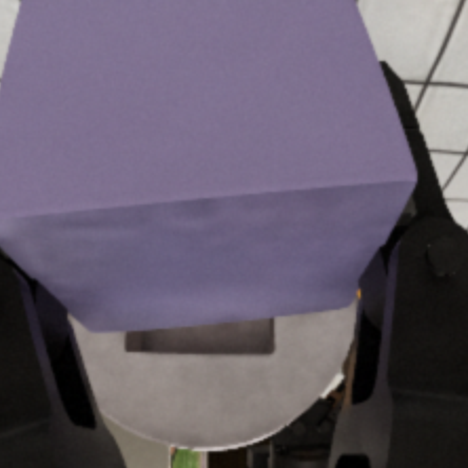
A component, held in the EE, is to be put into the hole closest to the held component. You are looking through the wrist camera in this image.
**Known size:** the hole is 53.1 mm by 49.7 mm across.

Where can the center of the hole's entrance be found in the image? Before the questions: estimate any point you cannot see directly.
(201, 287)
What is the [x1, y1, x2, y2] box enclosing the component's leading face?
[89, 118, 349, 336]
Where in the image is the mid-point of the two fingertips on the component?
(195, 91)
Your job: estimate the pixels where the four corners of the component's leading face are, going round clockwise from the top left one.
(94, 138), (309, 118), (349, 310), (89, 336)
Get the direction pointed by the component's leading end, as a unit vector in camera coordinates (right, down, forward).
[-0.03, 0.46, 0.89]
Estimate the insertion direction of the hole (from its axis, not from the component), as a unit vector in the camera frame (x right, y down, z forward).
[-0.03, 0.45, 0.89]
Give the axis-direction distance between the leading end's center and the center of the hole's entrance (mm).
81.3
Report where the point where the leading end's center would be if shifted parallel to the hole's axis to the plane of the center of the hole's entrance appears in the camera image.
(221, 322)
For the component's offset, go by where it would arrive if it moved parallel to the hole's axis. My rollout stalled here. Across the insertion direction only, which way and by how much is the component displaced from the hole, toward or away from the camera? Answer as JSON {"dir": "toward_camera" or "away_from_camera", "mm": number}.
{"dir": "toward_camera", "mm": 14.2}
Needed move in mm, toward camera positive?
-14.2 mm
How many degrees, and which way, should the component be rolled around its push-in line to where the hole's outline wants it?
6.8° clockwise.
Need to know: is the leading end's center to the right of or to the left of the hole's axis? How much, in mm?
5.2 mm right
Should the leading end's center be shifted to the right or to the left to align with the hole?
Left
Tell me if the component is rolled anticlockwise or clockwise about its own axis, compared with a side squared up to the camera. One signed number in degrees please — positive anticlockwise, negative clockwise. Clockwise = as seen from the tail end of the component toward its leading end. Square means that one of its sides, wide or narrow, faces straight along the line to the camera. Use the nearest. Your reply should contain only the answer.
-1.0
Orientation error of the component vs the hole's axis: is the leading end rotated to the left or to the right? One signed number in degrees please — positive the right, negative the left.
-0.1
